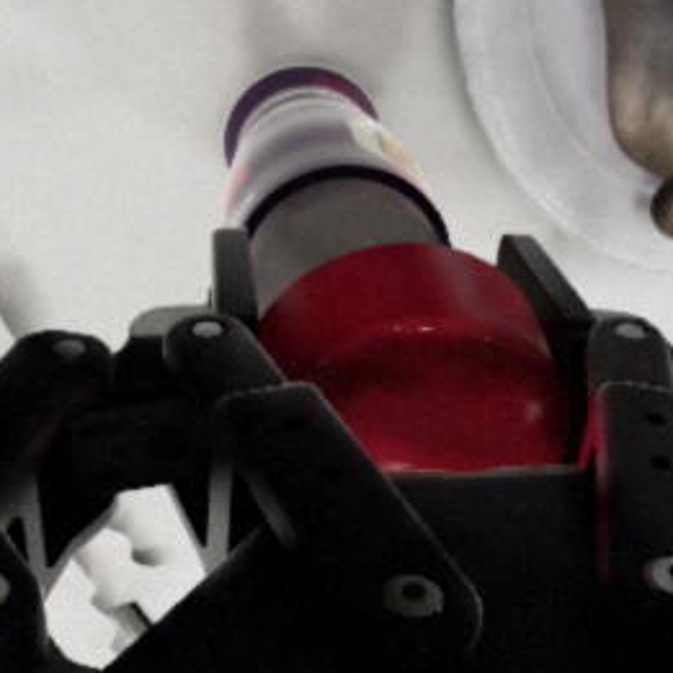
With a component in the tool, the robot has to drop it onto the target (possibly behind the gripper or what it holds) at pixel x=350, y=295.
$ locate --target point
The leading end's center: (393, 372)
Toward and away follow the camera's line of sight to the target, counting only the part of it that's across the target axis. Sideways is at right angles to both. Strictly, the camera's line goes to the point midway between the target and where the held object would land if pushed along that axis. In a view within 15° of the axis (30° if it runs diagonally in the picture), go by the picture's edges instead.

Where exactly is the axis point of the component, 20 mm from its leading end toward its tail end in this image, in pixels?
(412, 455)
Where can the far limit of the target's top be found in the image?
(377, 380)
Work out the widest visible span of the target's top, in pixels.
209 px
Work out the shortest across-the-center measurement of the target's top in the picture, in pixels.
183 px
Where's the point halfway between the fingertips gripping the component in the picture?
(371, 270)
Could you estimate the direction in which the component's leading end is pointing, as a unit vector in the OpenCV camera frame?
[0.04, -0.52, 0.86]
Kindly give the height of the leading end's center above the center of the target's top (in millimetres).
34.6 mm
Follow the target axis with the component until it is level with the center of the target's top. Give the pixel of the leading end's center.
(363, 283)
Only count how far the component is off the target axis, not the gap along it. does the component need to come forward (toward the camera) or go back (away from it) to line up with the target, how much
back, 1.7 mm
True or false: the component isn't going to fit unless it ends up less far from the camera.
False
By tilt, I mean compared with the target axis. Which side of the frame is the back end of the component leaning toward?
Left
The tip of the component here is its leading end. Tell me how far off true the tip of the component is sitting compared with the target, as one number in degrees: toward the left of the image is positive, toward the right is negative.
-3°
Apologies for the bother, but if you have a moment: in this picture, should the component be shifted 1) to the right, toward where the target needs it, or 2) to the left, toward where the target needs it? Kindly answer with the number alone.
2
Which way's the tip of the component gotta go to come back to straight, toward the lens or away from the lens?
Away
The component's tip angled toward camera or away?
toward
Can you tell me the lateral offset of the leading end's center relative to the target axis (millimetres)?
3.7 mm
